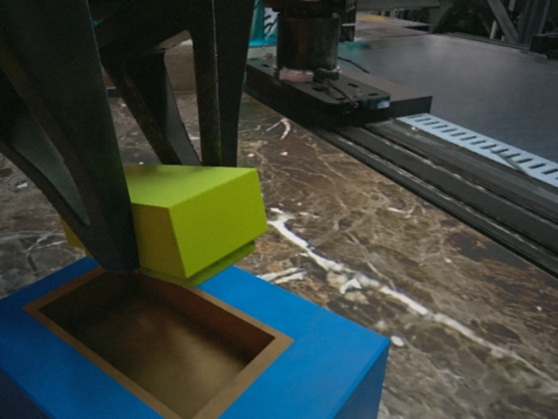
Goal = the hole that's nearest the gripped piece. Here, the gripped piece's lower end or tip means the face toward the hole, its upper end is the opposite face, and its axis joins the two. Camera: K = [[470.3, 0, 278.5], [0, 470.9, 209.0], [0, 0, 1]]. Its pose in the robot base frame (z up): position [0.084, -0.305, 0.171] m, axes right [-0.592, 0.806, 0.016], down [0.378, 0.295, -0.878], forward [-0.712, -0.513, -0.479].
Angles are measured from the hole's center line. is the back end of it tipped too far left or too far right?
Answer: left
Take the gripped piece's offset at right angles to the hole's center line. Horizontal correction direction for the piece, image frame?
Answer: left
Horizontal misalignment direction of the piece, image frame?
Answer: right
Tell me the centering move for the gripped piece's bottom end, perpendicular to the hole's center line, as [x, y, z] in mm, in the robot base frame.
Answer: [12.1, 5.0, 0.0]
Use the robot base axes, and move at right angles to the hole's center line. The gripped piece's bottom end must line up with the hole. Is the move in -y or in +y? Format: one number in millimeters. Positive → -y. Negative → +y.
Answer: -5.0
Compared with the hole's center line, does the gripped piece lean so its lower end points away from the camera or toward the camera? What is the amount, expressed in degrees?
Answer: Toward, 13°
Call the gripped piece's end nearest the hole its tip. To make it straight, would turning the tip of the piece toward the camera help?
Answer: No
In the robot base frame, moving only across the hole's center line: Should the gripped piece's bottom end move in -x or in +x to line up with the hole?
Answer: +x
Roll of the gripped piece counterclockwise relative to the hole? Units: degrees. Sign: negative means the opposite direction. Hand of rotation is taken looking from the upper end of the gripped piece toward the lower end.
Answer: -3
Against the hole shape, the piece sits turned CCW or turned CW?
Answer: CW
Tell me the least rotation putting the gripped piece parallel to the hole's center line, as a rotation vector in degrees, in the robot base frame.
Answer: [-14, 1, 0]
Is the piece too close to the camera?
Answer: No.
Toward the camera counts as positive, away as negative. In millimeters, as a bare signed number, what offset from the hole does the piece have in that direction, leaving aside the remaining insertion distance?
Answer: -11.2
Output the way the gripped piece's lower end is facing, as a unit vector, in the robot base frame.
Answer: [0.02, 0.25, -0.97]
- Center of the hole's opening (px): [152, 323]
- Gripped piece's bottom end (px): [165, 252]
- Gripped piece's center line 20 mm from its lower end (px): [149, 192]
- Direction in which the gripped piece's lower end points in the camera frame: [0.17, 0.93, 0.32]
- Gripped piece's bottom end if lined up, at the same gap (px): [146, 276]
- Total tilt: 15°
